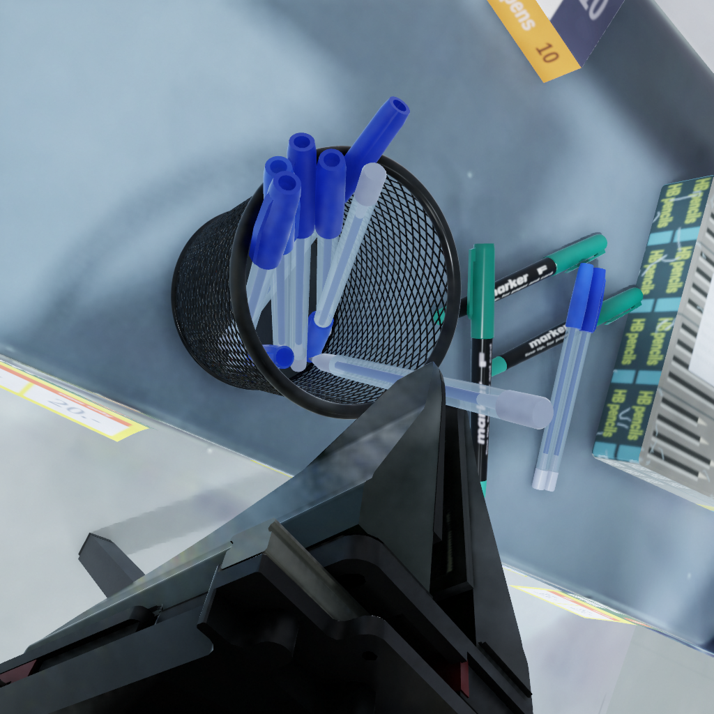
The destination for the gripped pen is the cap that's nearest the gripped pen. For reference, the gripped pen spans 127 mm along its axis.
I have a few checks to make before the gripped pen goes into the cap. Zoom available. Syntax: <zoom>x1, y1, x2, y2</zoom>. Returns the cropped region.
<zoom>250, 310, 350, 410</zoom>
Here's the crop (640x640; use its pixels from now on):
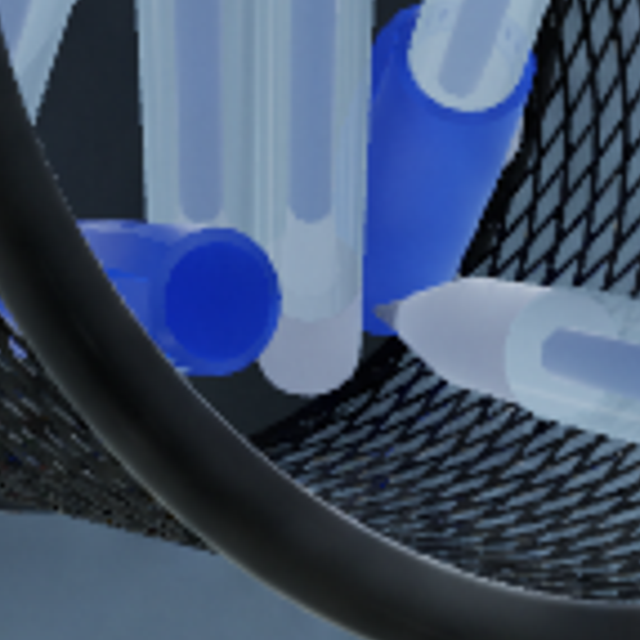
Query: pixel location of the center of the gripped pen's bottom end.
(377, 310)
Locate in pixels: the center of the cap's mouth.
(217, 301)
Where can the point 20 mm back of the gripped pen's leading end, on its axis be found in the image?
(525, 344)
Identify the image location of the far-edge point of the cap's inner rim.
(270, 304)
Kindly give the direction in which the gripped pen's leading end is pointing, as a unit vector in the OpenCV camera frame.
[-0.48, -0.10, 0.87]
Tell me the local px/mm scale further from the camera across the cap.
14.2
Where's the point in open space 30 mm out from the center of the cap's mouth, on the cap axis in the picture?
(457, 316)
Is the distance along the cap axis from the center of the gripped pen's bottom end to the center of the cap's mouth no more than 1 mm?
No
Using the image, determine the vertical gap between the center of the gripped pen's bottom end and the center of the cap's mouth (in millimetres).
15
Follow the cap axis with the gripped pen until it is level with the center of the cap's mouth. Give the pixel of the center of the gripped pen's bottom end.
(262, 302)
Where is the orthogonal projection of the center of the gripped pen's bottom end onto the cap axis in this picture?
(331, 308)
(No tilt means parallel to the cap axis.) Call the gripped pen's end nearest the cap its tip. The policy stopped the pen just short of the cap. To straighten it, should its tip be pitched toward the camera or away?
Its tip should be pitched toward the camera.
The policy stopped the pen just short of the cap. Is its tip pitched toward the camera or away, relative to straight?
Its tip is pitched away from the camera.
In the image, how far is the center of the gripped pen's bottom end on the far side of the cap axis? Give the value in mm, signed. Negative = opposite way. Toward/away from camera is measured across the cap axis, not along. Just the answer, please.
3
